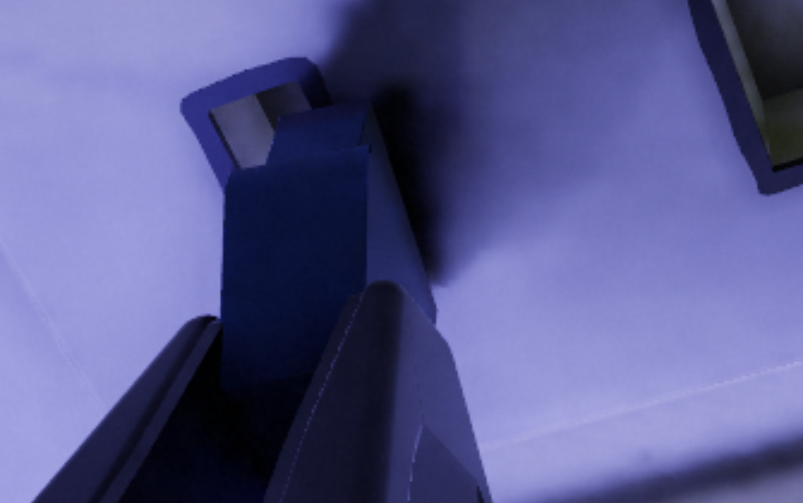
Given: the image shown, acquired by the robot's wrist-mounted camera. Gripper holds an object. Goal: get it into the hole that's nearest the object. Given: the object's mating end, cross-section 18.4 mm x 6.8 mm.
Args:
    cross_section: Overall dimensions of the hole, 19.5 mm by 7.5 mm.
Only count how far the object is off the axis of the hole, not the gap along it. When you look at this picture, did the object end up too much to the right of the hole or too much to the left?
right
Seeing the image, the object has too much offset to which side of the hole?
The right
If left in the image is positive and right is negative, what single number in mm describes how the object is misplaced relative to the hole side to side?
-4.0 mm
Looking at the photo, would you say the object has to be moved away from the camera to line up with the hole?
Yes
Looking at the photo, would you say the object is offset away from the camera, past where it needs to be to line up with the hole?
No
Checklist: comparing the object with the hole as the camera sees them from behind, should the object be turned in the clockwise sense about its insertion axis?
No
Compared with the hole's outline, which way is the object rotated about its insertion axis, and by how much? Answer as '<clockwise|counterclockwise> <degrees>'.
clockwise 8
